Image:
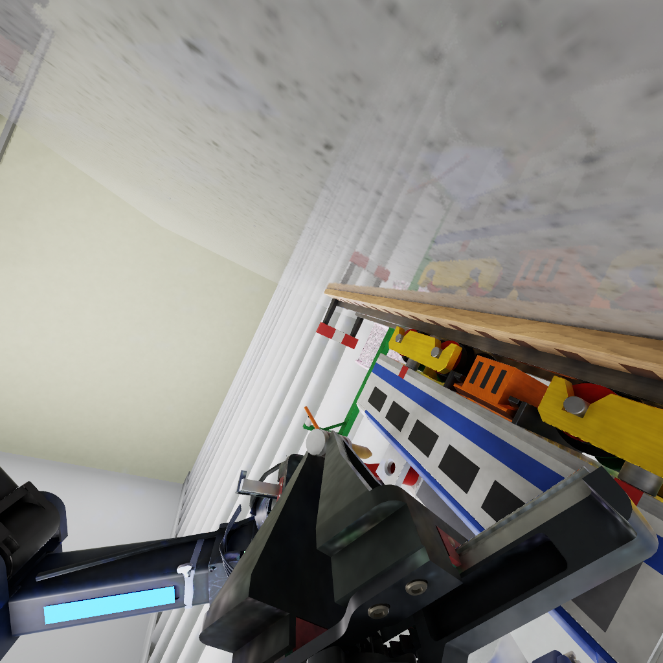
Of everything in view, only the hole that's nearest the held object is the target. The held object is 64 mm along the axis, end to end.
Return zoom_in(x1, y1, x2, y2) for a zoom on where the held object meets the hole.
zoom_in(300, 410, 400, 510)
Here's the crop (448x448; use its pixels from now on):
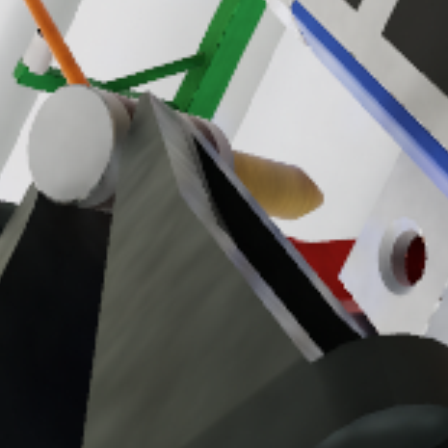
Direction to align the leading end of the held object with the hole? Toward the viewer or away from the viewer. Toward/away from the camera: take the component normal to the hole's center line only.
toward
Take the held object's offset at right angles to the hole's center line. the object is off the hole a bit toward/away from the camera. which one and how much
away, 2 mm
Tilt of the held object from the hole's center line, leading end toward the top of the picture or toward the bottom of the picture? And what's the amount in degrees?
2.2° up
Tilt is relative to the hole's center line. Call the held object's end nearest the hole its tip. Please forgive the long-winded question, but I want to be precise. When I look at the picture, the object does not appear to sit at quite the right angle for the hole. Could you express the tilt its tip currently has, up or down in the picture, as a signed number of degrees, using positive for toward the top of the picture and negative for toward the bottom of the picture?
+2.2°
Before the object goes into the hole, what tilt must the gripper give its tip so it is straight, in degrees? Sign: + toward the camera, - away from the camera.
+23.4°
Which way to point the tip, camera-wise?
Toward the camera.
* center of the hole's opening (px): (402, 256)
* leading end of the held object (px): (314, 198)
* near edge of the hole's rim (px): (423, 263)
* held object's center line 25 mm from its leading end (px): (232, 179)
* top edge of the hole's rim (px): (408, 223)
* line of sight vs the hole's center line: 48.2°
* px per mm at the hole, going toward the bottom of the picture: 6.7
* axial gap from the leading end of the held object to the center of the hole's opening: 18 mm
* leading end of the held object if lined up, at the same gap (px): (315, 231)
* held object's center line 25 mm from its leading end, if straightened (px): (187, 159)
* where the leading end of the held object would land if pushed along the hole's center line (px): (399, 224)
